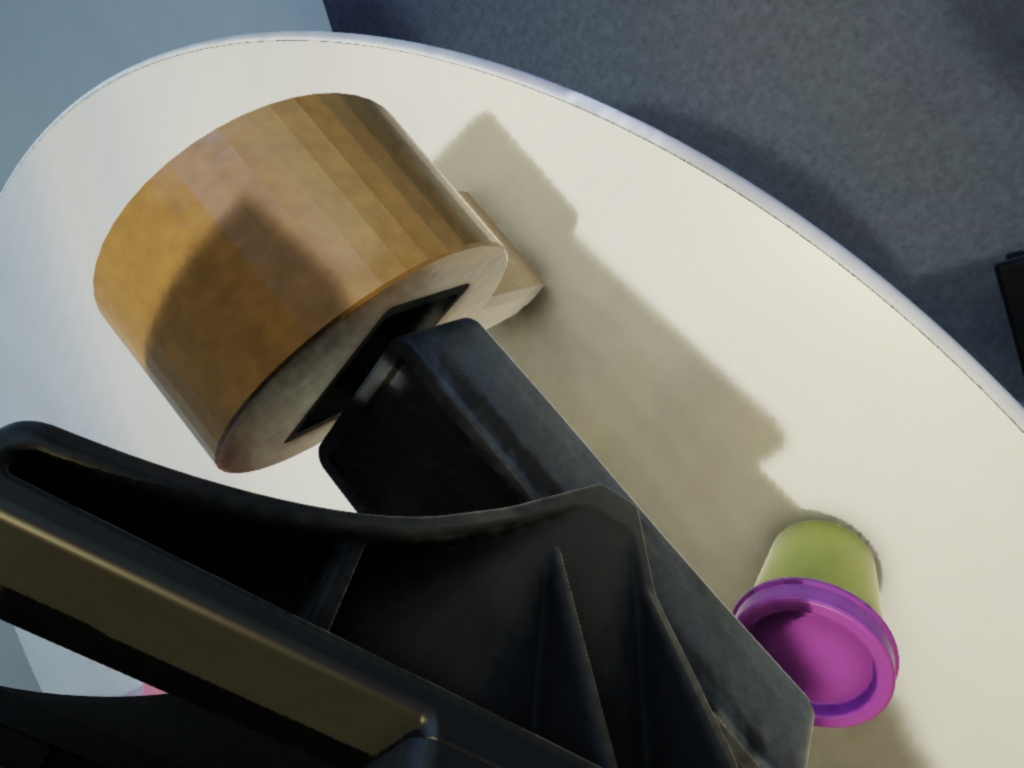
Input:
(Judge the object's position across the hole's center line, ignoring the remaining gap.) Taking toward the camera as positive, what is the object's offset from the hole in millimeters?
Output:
8 mm
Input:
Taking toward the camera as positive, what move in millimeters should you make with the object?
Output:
-8 mm
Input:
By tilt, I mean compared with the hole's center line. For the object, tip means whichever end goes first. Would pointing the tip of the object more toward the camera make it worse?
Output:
No
